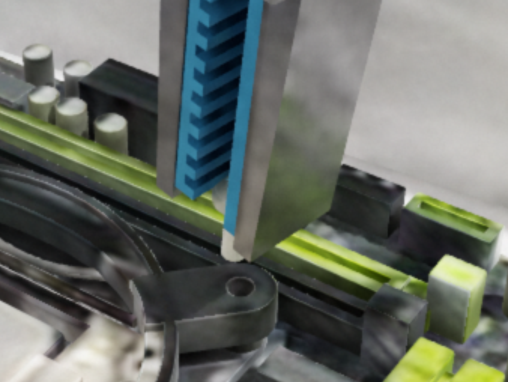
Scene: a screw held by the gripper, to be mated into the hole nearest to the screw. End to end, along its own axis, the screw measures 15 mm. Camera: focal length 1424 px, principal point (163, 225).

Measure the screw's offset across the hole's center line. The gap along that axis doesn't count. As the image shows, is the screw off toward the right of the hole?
No

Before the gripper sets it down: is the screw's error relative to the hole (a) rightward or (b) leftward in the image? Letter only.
b

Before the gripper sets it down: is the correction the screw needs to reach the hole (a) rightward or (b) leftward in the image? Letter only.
a

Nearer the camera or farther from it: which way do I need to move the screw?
Nearer the camera.

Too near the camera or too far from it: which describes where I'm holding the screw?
Too far from it.
